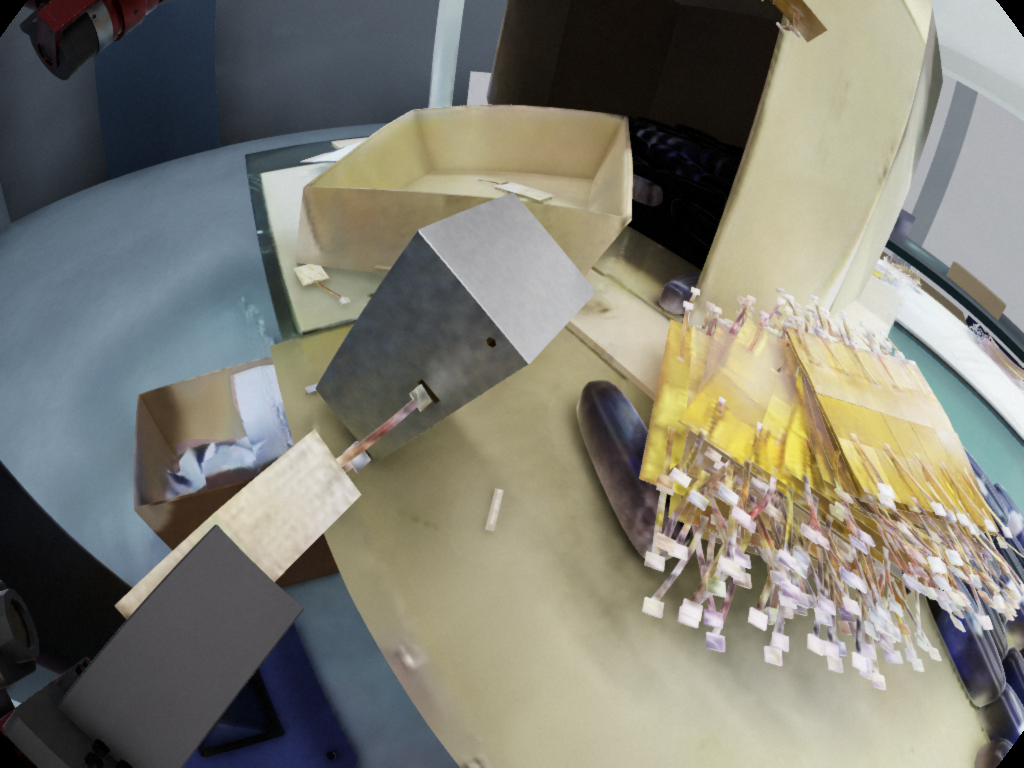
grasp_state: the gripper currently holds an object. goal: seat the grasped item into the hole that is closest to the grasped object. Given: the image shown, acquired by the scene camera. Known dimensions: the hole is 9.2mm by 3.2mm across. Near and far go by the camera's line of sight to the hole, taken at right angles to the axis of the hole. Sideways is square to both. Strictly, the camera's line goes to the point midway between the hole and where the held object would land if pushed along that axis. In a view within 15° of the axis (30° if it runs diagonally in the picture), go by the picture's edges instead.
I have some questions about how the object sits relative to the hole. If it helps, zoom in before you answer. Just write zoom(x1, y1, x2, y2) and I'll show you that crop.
zoom(370, 360, 480, 470)
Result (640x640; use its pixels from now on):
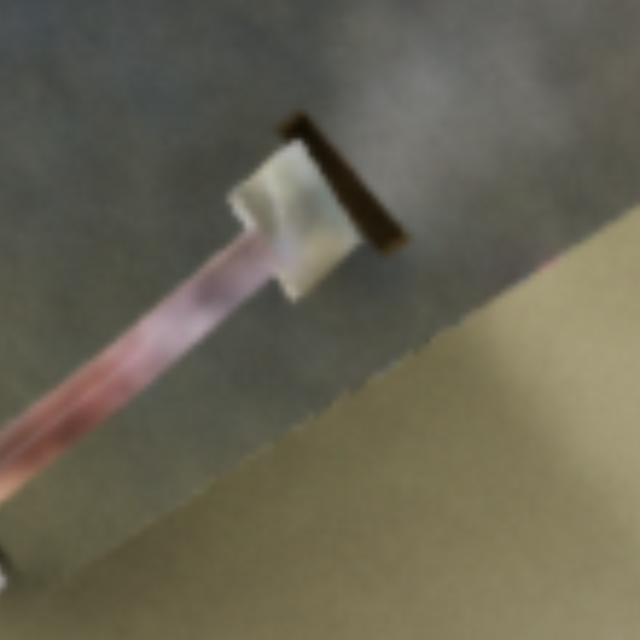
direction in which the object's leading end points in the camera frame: [0.46, -0.48, 0.75]
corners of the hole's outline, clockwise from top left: (280, 133), (303, 113), (405, 234), (381, 252)
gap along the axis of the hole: 1.1 mm

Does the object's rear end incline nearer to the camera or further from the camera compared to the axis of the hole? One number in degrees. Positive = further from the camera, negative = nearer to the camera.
-5

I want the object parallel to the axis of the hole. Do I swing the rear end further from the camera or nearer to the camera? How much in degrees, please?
further, 5°

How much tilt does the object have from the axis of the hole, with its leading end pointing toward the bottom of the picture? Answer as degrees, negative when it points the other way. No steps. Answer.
1

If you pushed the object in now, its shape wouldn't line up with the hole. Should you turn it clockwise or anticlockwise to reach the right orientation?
Turn it anticlockwise.

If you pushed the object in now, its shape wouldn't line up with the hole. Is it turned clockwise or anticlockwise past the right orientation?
It's turned clockwise past it.
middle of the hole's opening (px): (342, 183)
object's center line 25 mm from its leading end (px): (47, 428)
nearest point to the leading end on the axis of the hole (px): (331, 193)

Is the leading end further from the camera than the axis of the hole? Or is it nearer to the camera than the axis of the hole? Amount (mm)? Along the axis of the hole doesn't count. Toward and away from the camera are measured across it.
further, 0.2 mm

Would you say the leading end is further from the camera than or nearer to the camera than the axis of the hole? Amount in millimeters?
further, 0.2 mm
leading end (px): (327, 191)
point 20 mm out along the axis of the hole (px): (118, 384)

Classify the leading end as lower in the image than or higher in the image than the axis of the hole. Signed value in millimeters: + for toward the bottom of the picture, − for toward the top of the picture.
-0.3
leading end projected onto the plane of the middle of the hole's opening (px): (338, 181)
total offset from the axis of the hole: 0.3 mm
